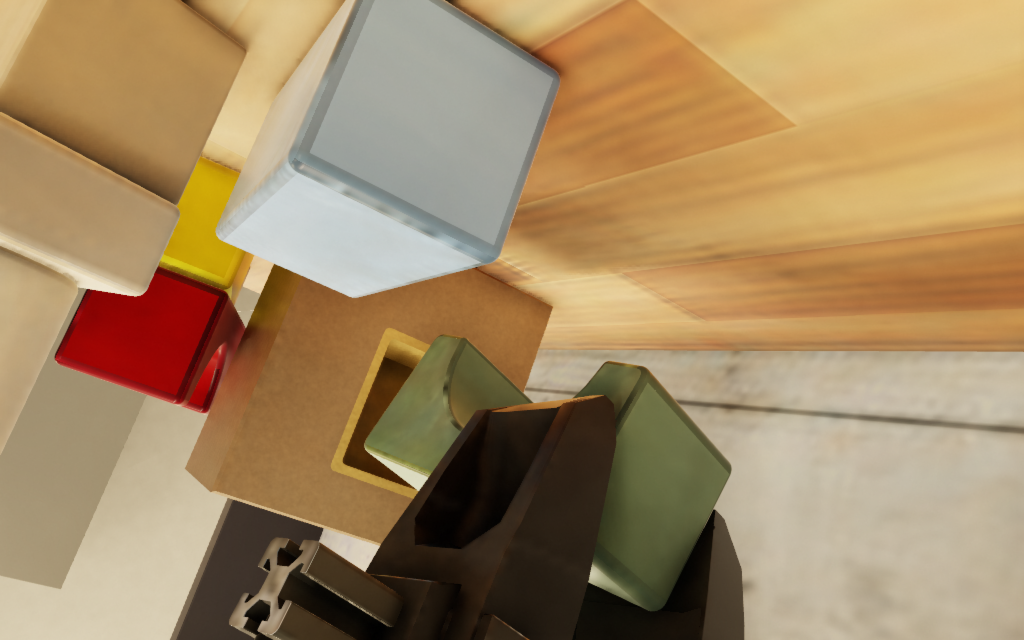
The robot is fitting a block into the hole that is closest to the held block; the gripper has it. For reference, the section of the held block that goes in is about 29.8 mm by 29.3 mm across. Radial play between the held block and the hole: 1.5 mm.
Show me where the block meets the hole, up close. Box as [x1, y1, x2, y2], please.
[290, 70, 860, 640]
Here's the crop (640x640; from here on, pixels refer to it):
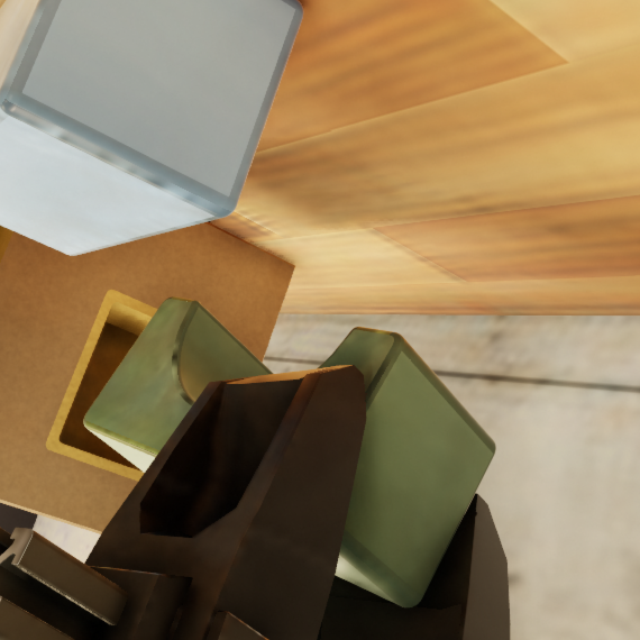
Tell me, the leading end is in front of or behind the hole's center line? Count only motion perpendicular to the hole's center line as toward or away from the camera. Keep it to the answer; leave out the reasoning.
In front
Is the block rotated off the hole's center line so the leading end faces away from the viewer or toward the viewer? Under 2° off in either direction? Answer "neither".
Toward
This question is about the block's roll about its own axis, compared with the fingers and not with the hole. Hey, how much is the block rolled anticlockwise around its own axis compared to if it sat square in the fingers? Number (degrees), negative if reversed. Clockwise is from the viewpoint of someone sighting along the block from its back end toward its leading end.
0
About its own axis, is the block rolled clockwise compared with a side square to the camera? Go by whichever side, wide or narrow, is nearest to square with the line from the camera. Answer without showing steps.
Yes
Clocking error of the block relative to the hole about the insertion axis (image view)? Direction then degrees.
CW 14 deg
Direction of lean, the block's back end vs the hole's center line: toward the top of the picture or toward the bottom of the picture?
Down
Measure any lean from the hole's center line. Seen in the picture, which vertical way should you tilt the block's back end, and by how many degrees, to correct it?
Up, 5°
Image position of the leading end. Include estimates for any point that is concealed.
(173, 399)
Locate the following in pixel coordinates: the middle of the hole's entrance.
(151, 395)
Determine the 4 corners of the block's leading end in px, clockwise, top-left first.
(165, 293), (257, 380), (182, 502), (77, 422)
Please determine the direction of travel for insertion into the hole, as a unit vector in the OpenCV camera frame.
[-0.47, 0.05, 0.88]
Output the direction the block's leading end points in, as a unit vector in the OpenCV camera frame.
[-0.62, -0.07, 0.78]
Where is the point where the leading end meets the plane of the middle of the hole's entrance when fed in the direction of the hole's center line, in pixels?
(122, 392)
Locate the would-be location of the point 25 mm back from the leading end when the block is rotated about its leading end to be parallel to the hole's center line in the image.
(232, 409)
